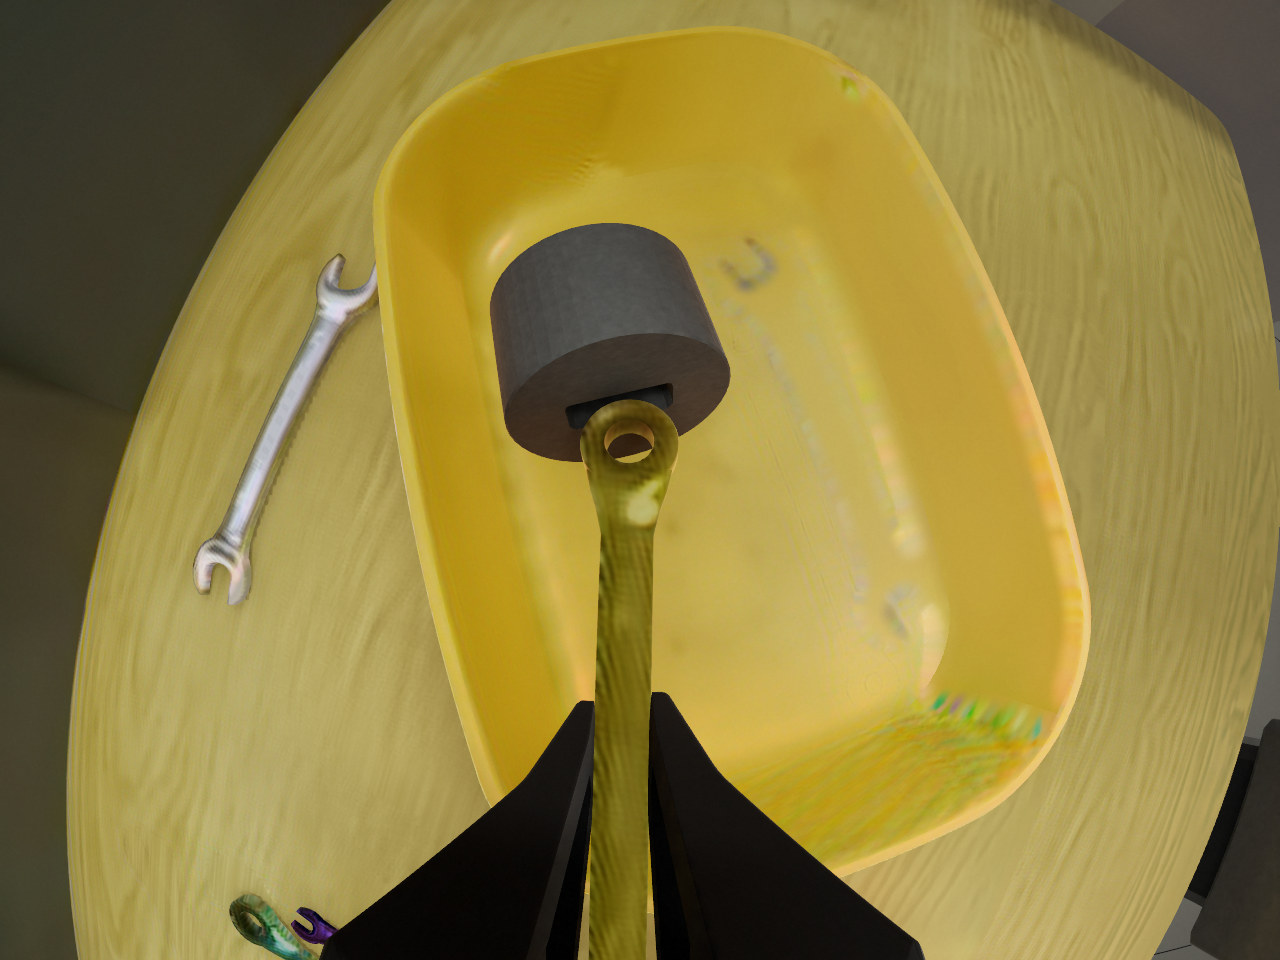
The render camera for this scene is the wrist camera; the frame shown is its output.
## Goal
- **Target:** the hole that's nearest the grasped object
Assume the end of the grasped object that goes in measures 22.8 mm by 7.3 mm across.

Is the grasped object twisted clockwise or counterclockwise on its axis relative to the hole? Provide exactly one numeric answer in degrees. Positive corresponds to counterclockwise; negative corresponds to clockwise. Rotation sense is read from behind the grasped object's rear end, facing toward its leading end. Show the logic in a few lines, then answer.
Across its leading end, its midline runs from (607, 405) to (653, 405)
Matched to the hole, that would run from (607, 405) to (653, 404)
So it's rolled about 2° clockwise
Answer: -2

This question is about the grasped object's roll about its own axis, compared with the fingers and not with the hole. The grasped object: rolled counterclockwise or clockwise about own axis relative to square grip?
counterclockwise

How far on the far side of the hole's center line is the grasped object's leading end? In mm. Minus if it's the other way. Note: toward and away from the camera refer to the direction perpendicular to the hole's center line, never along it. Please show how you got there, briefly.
Leading end at (630, 405), hole at (620, 406)
Gap along the axis ≈ 4.1 mm
Pushed straight in, it lands at (626, 391)
Its miss has a component of 13.3 px closer to the camera
Scale that way ≈ 2.07 px/mm
Offset = 13.3 / 2.07 = 6.4 mm
Answer: -6.4

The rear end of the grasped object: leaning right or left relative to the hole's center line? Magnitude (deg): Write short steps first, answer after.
Leading end at (630, 405)
50 mm back along its center line: (626, 610)
If it were straight, that would be at (685, 603)
The difference has a component of 58.8 px left
At about 4.74 px/mm, that's 58.8 / 4.74 = 12.4 mm
Its rear end leans asin(12.4 / 50) = 14° that way, so its leading end points right
Answer: left, 14°
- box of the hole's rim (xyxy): [563, 381, 673, 430]
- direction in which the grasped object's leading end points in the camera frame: [0.01, -0.91, 0.40]
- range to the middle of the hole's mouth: 15.1 cm
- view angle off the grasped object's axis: 59°
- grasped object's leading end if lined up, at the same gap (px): (624, 420)
